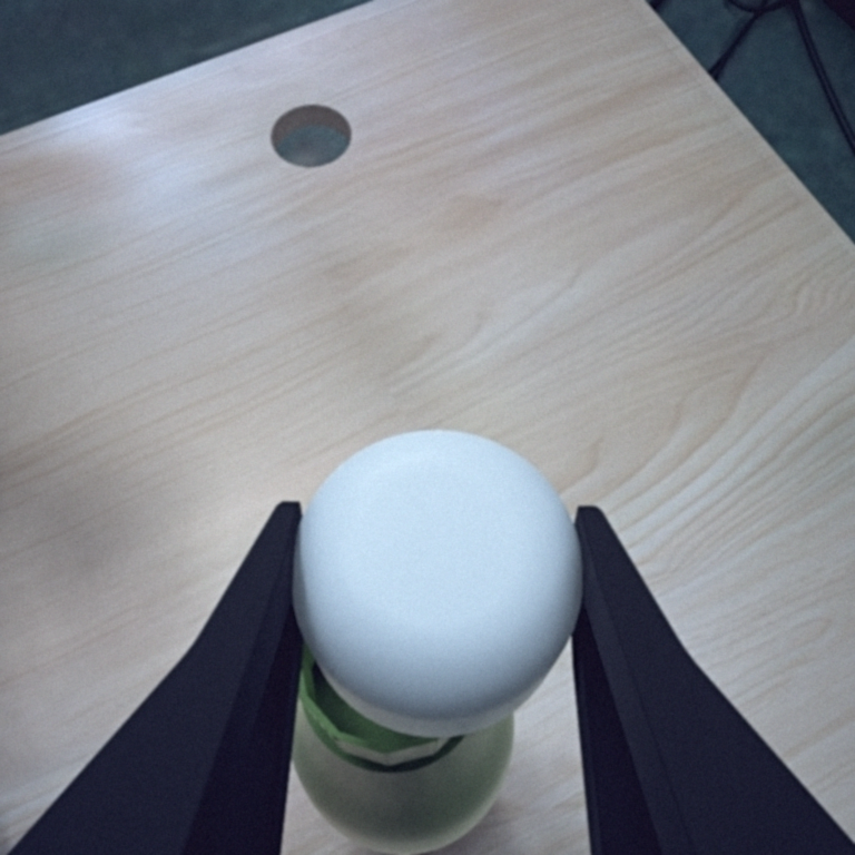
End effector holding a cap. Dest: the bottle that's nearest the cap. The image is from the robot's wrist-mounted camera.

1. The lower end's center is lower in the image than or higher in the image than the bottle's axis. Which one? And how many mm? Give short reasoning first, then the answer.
Lower end at (435,601), bottle at (389,650)
Gap along the axis ≈ 27.1 mm
Pushed straight on, it lands at (432,635)
Its miss has a component of 14.3 px up in the image
Scale that way ≈ 5.23 px/mm
Offset = 14.3 / 5.23 = 2.7 mm
Answer: higher, 2.7 mm
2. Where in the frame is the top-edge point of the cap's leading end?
(434,480)
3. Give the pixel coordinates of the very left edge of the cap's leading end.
(305,601)
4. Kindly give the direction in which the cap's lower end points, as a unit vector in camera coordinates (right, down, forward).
[-0.01, 0.42, 0.91]
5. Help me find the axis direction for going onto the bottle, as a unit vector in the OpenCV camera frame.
[-0.01, 0.42, 0.91]
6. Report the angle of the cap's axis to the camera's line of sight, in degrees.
14°
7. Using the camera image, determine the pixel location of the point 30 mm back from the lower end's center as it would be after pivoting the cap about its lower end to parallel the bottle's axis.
(439,547)
